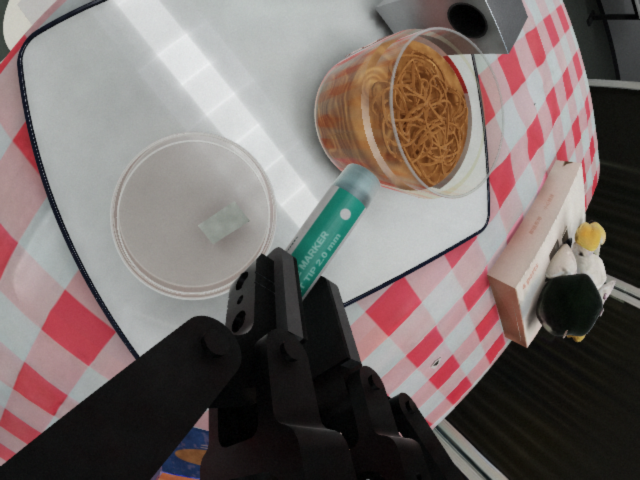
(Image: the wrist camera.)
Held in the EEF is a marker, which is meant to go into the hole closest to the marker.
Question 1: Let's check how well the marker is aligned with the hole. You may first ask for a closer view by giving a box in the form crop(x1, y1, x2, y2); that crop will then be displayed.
crop(220, 0, 600, 380)
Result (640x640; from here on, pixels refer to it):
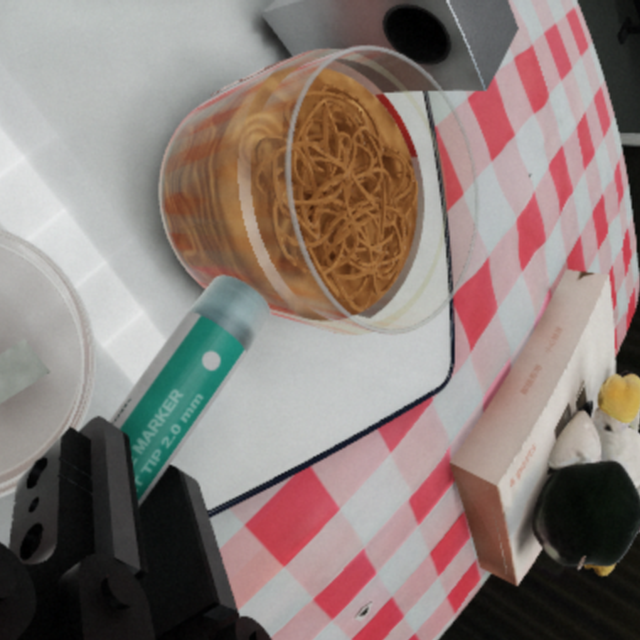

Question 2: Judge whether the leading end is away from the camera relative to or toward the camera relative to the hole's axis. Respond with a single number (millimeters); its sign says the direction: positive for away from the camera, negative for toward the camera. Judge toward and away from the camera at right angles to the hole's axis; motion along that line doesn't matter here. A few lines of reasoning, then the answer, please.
Leading end at x=245, y=293, hole at x=416, y=35
Gap along the axis ≈ 100.5 mm
Pushed straight in, it lands at x=419, y=55
Its miss has a component of 15.0 px away from the camera
Scale that way ≈ 2.25 px/mm
Offset = 15.0 / 2.25 = 6.7 mm
So: 6.7

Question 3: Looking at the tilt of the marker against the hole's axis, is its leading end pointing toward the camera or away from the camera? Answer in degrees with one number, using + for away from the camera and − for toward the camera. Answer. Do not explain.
4
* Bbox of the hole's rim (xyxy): [386, 7, 447, 61]
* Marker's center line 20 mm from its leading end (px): x=195, y=363
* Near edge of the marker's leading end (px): x=252, y=284
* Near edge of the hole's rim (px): x=430, y=15
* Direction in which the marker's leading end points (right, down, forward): [0.58, -0.81, 0.07]
